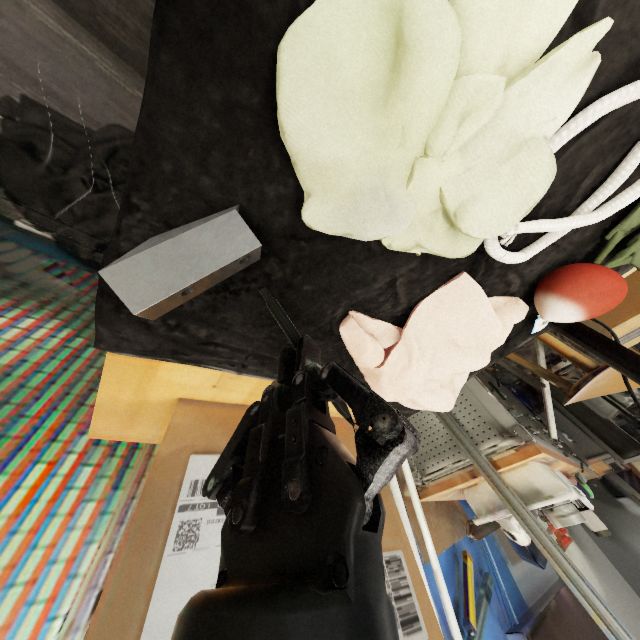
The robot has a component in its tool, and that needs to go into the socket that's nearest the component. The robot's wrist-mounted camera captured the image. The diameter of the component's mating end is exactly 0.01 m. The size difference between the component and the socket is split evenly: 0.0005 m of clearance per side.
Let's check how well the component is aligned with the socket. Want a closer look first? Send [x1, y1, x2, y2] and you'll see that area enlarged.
[200, 230, 310, 340]
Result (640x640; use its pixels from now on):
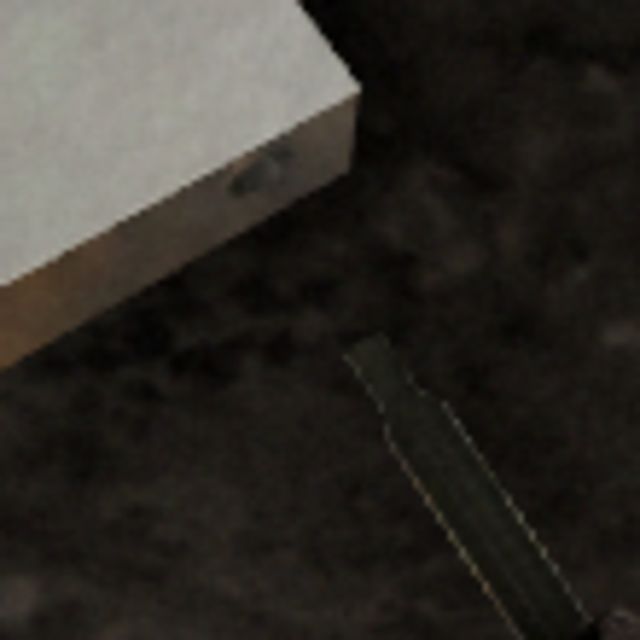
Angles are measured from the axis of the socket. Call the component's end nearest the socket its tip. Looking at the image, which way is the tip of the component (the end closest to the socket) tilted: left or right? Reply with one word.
right
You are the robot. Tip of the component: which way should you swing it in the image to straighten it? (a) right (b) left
b
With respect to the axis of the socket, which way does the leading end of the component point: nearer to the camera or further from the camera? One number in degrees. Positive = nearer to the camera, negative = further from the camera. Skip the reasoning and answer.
-1
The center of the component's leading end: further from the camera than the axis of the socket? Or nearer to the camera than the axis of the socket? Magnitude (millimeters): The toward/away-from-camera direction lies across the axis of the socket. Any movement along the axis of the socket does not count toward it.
Unclear from this view: probably between 0.0 mm and 10.0 mm further. I'd look again from closer, or from another side.
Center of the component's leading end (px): (363, 344)
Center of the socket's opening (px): (262, 172)
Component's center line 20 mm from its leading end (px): (440, 459)
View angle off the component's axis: 78 degrees
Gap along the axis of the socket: 27.1 mm
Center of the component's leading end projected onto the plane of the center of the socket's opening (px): (247, 190)
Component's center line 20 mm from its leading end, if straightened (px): (447, 455)
